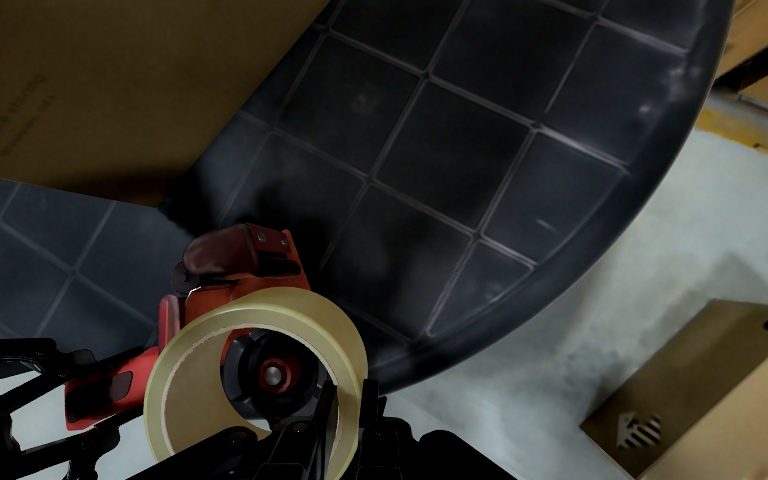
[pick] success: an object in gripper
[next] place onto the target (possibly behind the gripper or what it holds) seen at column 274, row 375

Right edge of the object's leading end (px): [367, 367]
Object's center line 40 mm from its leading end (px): [259, 403]
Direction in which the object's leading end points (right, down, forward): [-0.01, -0.01, 1.00]
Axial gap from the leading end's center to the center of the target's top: 10 mm
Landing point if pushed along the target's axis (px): [291, 364]
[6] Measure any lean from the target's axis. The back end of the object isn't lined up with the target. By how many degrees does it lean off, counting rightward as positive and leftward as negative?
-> +7°
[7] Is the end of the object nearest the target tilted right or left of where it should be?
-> left
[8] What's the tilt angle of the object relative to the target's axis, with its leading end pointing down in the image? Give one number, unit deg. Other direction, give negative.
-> -6
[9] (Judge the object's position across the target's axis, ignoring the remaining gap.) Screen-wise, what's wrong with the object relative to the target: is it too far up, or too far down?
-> It's too far up on the screen.
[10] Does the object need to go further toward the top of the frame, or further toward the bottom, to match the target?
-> Further toward the bottom
